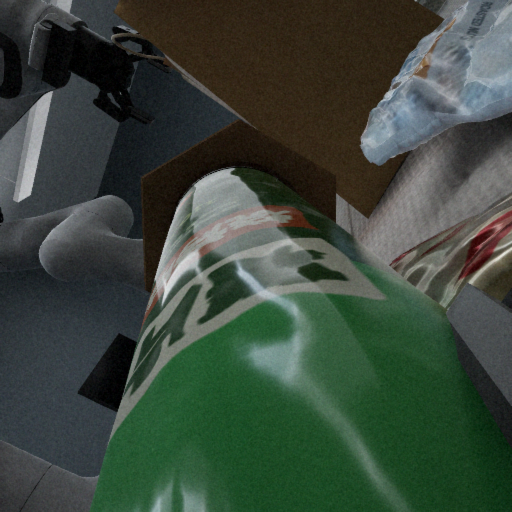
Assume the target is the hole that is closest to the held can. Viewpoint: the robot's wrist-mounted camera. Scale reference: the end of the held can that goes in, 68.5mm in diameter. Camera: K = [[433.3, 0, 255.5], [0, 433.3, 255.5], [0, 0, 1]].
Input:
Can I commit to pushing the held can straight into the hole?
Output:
Not yet. Swing the held can's back end 4° left and 12° toward the top of the picture, pivoting on its leading end. Then push it straight in.

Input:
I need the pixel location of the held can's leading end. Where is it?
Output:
(239, 234)

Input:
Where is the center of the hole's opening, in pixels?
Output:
(240, 233)

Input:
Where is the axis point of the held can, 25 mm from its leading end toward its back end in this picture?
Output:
(243, 247)

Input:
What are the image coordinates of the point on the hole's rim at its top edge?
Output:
(240, 161)

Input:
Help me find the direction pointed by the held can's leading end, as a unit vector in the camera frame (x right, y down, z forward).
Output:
[-0.11, -0.30, 0.95]

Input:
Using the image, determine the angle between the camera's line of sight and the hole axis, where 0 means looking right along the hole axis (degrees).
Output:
2°

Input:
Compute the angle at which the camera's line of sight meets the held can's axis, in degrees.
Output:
15°

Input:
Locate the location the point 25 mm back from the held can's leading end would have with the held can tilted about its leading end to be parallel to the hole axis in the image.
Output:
(239, 236)

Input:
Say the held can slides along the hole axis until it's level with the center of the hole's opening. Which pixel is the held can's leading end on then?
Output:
(239, 233)
